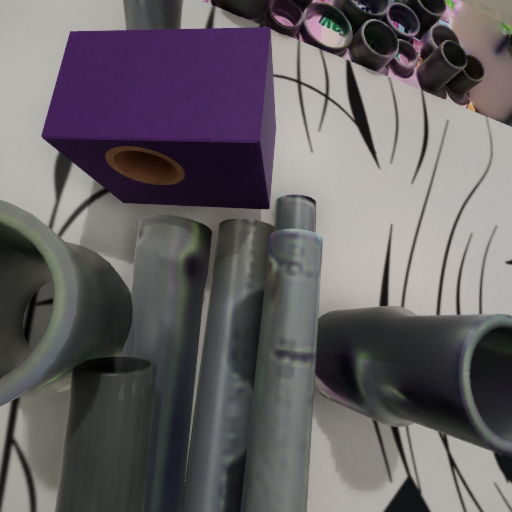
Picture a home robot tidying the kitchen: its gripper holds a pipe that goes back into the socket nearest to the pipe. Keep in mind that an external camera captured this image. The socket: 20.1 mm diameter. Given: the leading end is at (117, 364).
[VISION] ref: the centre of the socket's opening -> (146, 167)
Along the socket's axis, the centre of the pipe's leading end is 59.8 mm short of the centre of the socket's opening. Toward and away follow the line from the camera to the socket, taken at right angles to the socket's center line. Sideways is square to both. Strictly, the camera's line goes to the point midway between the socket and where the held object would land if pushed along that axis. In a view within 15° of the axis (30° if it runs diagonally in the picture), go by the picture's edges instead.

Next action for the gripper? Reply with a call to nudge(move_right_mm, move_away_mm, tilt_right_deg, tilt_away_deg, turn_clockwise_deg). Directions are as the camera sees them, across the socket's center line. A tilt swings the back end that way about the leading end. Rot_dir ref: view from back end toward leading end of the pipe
nudge(-1.7, 12.2, -4, -5, 0)
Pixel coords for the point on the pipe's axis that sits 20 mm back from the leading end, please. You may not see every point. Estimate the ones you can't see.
(107, 449)
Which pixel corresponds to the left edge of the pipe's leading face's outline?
(73, 365)
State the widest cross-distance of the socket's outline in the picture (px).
66 px
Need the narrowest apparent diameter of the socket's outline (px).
27 px
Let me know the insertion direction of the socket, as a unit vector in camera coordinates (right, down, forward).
[0.09, -0.97, 0.23]
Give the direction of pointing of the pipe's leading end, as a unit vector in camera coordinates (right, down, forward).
[0.06, -0.99, 0.12]
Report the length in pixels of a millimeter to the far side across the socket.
1.3
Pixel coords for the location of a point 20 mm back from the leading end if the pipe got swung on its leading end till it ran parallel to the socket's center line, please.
(101, 453)
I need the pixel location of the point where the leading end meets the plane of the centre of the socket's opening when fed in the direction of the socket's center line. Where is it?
(155, 151)
